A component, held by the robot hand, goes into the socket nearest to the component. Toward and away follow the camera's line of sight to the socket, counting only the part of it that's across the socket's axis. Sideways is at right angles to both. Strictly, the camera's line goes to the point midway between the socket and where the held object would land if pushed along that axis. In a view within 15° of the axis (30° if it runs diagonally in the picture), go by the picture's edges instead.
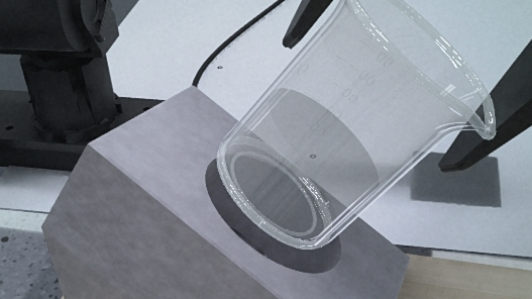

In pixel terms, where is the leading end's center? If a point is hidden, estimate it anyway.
(272, 194)
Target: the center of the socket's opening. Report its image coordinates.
(275, 210)
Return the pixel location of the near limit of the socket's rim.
(248, 244)
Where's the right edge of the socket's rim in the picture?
(339, 261)
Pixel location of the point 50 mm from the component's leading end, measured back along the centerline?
(394, 69)
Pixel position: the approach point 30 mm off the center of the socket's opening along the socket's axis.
(335, 134)
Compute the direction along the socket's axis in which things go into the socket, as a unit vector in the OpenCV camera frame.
[-0.51, 0.68, 0.52]
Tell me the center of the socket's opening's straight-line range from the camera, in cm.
20.7 cm
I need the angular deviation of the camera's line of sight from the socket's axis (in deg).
61 degrees
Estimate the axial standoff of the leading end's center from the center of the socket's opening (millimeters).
3 mm
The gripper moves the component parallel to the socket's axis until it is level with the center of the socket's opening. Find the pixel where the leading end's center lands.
(265, 202)
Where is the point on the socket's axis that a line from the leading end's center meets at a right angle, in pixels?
(281, 202)
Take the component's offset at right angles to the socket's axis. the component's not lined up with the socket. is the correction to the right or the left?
to the right
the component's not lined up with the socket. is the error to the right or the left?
to the left
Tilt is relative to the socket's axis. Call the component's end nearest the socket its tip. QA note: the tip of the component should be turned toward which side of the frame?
Right
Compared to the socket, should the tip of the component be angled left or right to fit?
Right.
